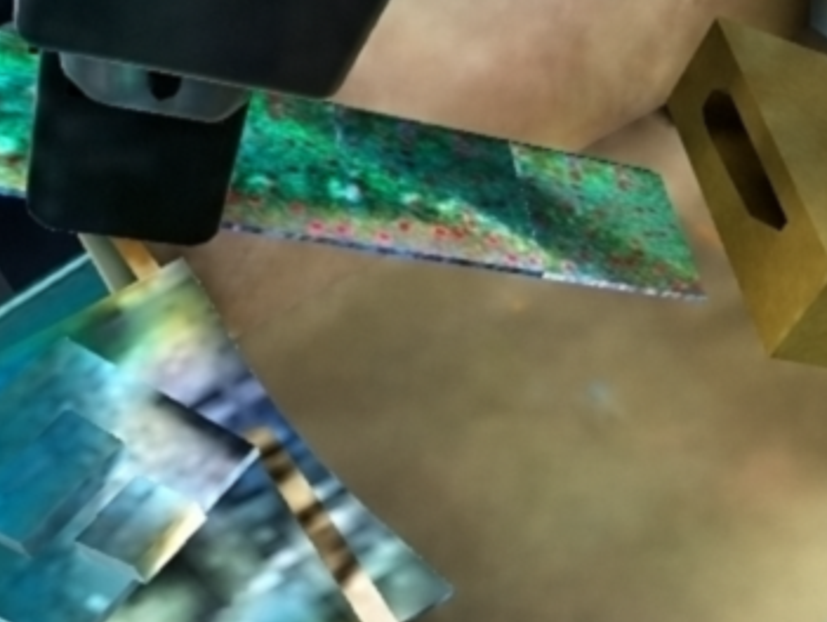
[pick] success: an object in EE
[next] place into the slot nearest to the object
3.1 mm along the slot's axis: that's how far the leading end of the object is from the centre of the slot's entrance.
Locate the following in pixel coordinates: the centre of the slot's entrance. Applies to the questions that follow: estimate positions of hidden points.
(740, 162)

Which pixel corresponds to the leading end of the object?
(675, 235)

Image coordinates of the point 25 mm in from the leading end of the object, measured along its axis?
(539, 210)

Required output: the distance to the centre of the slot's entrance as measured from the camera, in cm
20.8 cm

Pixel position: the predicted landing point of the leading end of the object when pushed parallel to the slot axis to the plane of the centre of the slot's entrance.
(691, 239)

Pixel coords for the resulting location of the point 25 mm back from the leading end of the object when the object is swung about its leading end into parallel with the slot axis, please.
(542, 203)

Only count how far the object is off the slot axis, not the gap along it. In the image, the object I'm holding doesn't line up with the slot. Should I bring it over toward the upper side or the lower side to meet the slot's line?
upper

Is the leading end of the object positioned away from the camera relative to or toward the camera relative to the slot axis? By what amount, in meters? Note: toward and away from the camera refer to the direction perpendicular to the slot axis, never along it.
Away, 0.0095 m

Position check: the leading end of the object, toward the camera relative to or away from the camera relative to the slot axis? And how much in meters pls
Away, 0.0095 m

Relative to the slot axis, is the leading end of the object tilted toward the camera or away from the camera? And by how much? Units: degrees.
Toward, 1.5°

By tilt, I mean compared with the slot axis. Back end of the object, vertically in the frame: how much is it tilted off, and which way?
2.8°, down

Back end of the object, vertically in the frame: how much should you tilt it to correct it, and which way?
2.8°, up
